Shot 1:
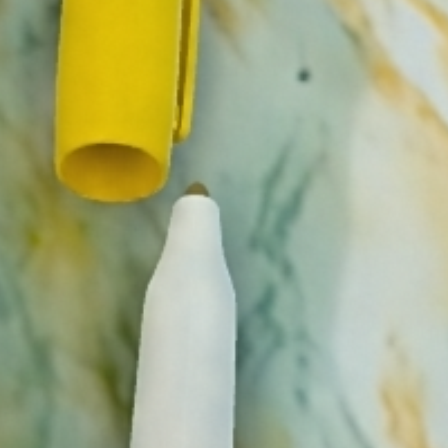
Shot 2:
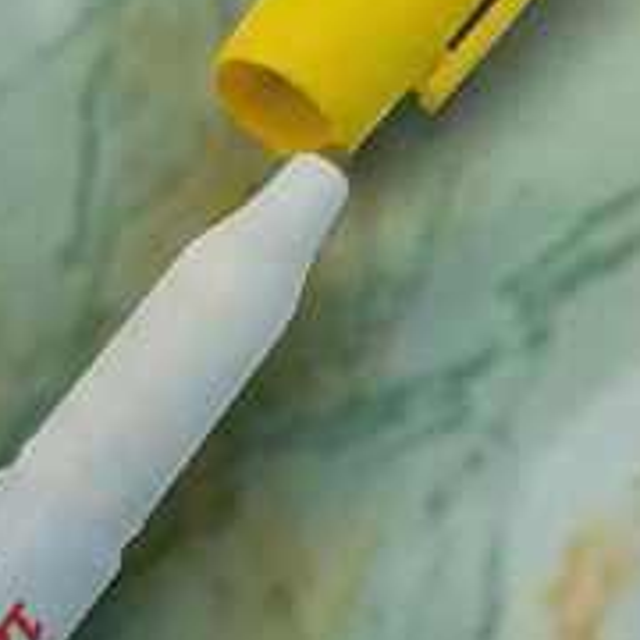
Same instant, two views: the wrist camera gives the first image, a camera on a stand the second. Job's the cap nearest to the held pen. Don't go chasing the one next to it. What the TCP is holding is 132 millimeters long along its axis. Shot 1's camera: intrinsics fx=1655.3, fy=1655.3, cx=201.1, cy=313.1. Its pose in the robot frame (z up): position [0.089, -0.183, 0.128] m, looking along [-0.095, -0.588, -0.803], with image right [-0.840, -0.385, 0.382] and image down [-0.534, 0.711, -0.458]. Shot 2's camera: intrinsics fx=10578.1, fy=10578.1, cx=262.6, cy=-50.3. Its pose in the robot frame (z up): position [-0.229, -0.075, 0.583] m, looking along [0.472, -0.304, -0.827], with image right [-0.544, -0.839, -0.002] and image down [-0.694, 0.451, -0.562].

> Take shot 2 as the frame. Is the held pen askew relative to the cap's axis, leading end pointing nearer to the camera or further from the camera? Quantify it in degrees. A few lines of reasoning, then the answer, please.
If it were straight, the held pen would be seen about 63° from end-on
It's seen about 66° from end-on
Its rear end leans 66 - 63 = 3° further from the camera, so its leading end points nearer to the camera
Answer: Nearer, 3°
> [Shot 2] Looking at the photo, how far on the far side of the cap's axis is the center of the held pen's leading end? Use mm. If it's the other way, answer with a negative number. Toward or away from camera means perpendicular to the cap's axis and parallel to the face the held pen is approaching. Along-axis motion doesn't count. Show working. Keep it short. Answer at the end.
Shot 2: leading end at (344, 145), cap at (277, 113)
Shot 1: leading end at (197, 183), cap at (111, 172)
Let g be the gap along the axis, d the offset away from shot 2's camera, and s the offset to the right in shot 2
s ≈ 4.7 mm
In shot 2 it looks -1.0 mm out along the axis: 0.89 g + 0.45 d = -1.0
In shot 1 it looks 7.9 mm across the axis (right is positive): -0.61 d + 0.79 s = 7.9
Solving: g = 2.3 mm, d = -6.9 mm
Answer: -6.9
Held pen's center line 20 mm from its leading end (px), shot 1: (185, 380)
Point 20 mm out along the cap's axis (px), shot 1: (99, 361)
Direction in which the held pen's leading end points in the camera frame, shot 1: [0.05, -0.89, 0.46]
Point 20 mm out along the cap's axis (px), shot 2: (104, 331)
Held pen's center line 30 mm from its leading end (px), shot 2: (80, 489)
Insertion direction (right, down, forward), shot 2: [0.56, -0.69, 0.46]
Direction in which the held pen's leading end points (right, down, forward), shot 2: [0.56, -0.72, 0.41]
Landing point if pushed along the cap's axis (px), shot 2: (364, 120)
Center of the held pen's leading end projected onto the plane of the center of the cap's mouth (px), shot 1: (198, 162)
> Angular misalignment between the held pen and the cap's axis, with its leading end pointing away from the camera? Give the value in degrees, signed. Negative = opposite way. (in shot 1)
-3
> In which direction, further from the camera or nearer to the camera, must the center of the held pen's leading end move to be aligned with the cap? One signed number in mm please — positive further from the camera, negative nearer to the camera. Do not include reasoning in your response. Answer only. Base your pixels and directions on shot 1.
+2.3
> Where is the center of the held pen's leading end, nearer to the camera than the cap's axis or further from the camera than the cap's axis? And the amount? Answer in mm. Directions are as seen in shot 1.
Nearer, 2.3 mm
